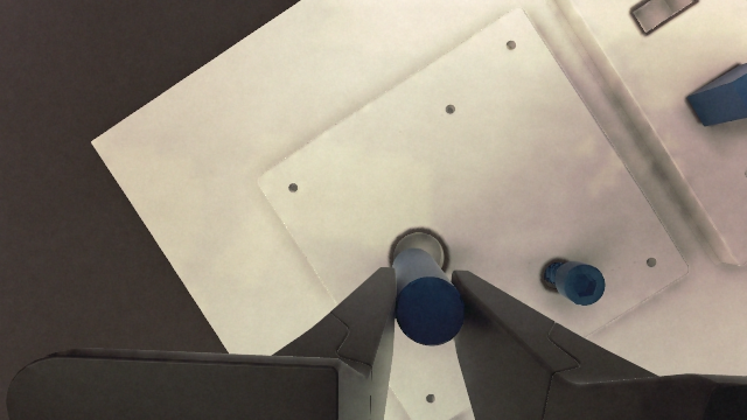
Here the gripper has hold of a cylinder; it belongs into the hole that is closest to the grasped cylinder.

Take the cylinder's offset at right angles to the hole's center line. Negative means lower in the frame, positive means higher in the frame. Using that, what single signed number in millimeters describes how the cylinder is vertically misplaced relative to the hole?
-3.9 mm
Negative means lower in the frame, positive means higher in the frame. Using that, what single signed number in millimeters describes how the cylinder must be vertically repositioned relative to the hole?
+3.9 mm
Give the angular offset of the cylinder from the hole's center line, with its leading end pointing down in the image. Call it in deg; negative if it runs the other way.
-0.3
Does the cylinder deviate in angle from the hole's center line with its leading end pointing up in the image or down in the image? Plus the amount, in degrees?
up, 0.3°
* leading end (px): (414, 270)
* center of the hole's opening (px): (418, 257)
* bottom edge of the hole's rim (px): (418, 283)
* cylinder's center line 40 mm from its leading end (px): (426, 301)
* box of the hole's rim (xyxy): [393, 232, 444, 283]
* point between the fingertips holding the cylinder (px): (416, 287)
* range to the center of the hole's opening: 14.3 cm
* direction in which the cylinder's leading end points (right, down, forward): [0.03, -0.04, 1.00]
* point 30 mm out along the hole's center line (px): (428, 274)
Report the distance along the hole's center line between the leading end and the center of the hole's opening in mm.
Can't tell exactly when looking along the axis: about 0 to 15 mm. A side view would help.
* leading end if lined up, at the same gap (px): (419, 259)
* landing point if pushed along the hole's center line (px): (413, 268)
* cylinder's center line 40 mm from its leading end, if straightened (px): (427, 300)
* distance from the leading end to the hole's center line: 4.3 mm
